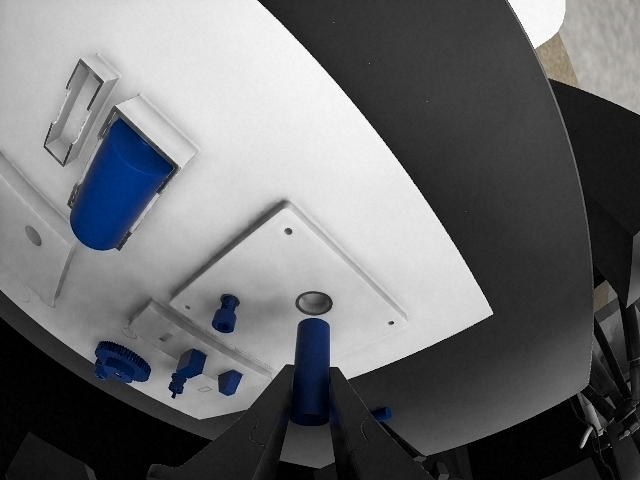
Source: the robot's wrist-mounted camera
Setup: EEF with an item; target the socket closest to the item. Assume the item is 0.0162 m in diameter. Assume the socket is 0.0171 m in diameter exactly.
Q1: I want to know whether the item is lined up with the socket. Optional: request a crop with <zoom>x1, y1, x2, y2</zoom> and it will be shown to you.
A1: <zoom>210, 220, 460, 470</zoom>
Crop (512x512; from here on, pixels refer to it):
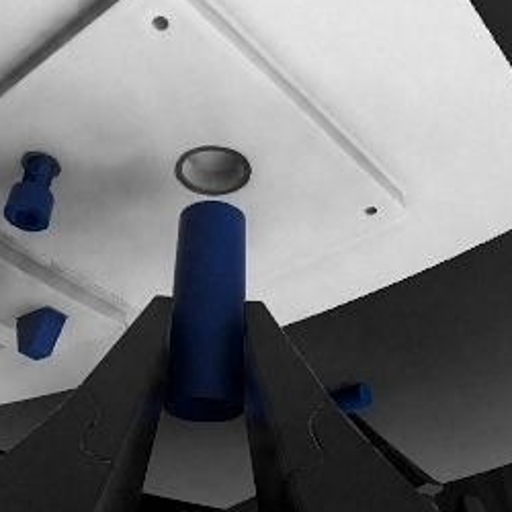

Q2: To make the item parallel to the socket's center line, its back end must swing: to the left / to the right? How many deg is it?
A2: 0.5 degrees right

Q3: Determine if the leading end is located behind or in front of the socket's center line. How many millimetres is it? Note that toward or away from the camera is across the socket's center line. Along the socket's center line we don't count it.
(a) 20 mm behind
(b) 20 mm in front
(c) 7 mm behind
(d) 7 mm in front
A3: d

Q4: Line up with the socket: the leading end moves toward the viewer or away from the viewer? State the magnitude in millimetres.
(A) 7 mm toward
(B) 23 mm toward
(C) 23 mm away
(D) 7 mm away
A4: D

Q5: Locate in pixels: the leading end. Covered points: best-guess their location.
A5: [212, 219]

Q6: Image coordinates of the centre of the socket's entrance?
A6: [213, 171]

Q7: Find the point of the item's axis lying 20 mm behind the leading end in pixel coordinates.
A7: [209, 290]

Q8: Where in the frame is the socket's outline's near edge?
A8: [213, 150]

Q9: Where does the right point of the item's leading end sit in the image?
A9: [245, 220]

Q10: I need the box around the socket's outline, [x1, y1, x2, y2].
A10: [182, 150, 244, 191]

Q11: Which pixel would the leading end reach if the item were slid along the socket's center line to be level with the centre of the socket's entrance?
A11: [215, 153]
